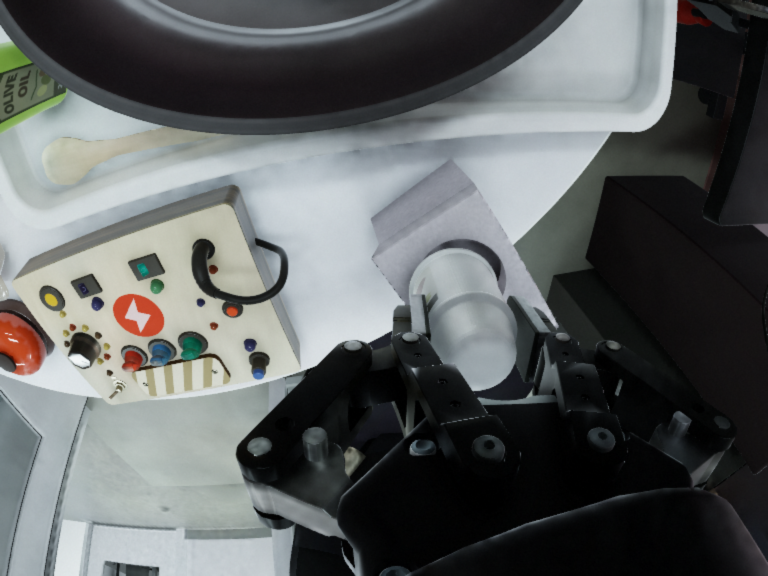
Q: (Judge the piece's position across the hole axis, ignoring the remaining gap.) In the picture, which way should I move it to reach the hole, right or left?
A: right
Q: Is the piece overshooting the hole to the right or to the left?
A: left
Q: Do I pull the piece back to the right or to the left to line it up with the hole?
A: right
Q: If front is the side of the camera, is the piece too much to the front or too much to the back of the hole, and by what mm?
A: Too much to the back, 1.8 mm.
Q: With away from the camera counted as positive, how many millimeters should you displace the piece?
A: -1.8 mm
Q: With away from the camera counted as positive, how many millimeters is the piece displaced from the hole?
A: 1.8 mm
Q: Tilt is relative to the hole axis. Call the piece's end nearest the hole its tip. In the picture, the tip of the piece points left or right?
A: left
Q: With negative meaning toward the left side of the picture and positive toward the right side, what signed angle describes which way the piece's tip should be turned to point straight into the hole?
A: +7°
